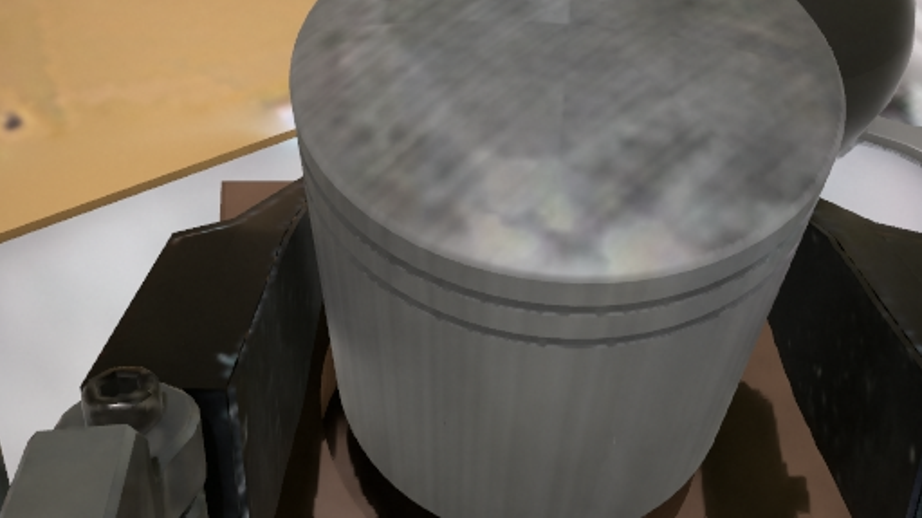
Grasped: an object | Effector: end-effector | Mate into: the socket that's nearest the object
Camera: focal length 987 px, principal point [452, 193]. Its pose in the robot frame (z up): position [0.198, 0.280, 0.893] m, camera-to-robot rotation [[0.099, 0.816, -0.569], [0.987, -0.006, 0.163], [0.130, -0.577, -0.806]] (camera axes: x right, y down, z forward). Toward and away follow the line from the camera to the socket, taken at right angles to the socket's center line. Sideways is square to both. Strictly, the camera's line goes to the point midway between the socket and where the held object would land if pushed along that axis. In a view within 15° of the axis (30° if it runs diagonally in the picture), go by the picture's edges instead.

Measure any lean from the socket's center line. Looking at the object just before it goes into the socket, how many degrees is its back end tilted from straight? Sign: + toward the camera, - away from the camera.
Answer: -2°
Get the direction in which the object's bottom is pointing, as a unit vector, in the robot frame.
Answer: [0.11, 0.12, -0.99]
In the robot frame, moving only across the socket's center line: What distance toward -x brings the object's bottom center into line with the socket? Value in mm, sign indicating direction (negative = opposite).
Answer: -2.6
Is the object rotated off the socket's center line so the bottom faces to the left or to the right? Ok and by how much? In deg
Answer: right, 9°
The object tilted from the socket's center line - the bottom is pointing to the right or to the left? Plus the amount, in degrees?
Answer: right, 9°
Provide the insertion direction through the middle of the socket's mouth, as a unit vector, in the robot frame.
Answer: [0.00, 0.00, -1.00]
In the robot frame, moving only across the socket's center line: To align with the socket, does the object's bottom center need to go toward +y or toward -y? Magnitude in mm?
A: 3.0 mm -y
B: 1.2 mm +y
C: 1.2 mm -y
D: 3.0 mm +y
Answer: C
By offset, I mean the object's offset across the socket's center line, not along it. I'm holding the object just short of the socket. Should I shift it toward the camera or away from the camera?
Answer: I should shift it toward the camera.
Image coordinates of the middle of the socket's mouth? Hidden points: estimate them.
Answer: [513, 393]
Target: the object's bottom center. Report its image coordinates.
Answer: [530, 350]
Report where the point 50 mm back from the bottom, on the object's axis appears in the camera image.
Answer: [561, 85]
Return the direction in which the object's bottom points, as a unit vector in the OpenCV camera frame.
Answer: [0.00, 0.66, 0.75]
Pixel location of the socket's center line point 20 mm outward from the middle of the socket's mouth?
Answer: [541, 328]
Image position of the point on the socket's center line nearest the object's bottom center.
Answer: [524, 367]
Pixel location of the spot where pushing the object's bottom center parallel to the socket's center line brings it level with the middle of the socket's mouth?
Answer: [519, 376]
